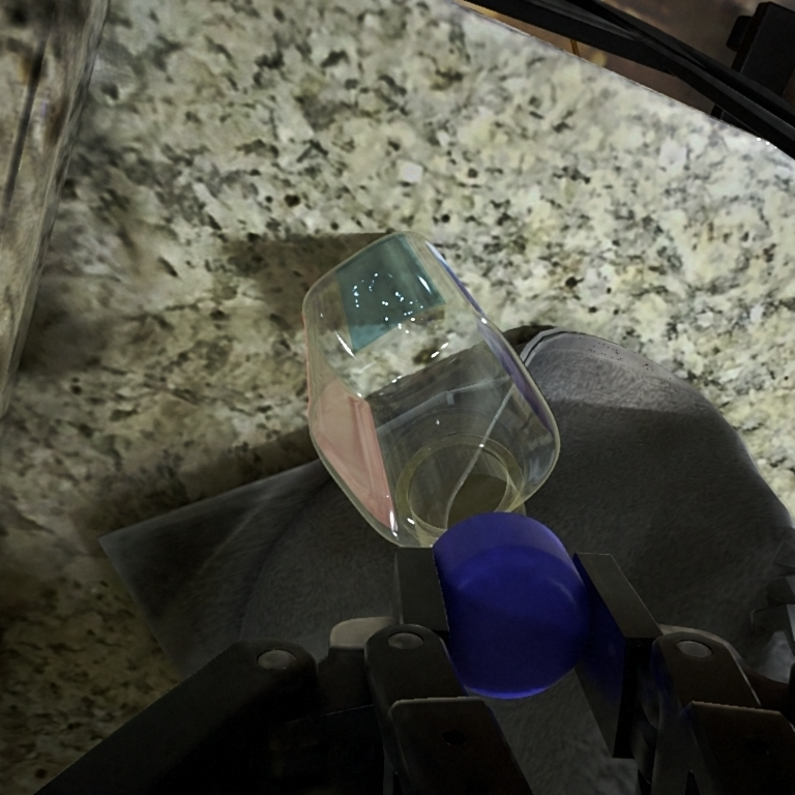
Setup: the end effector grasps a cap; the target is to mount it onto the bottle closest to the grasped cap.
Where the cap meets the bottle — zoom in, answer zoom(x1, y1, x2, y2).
zoom(330, 470, 610, 750)
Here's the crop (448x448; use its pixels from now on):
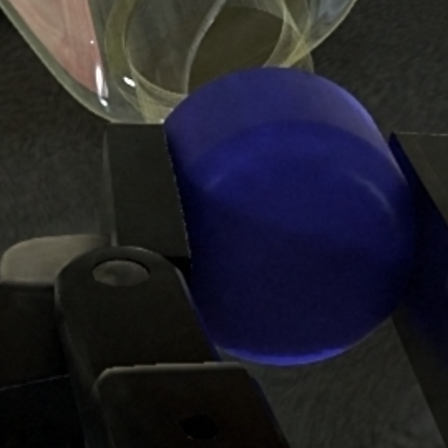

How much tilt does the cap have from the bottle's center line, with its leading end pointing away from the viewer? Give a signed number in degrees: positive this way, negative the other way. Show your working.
Leading end at [265, 180]
20 mm back along its center line: [294, 260]
If it were straight, that would be at [304, 282]
The difference has a component of 22.0 px toward the viewer
At about 7.03 px/mm, that's 22.0 / 7.03 = 3.1 mm
Its tail end leans asin(3.1 / 20) = 9° that way, so its leading end points away from the viewer
So: +9
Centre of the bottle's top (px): [227, 86]
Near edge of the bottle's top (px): [198, 12]
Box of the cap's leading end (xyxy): [142, 65, 386, 291]
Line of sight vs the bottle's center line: 33°
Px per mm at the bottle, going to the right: 7.0
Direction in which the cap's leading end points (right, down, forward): [-0.05, -0.24, 0.97]
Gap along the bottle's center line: 22.9 mm
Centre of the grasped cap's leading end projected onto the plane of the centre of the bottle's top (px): [229, 88]
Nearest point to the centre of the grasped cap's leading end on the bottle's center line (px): [262, 178]
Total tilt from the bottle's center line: 9°
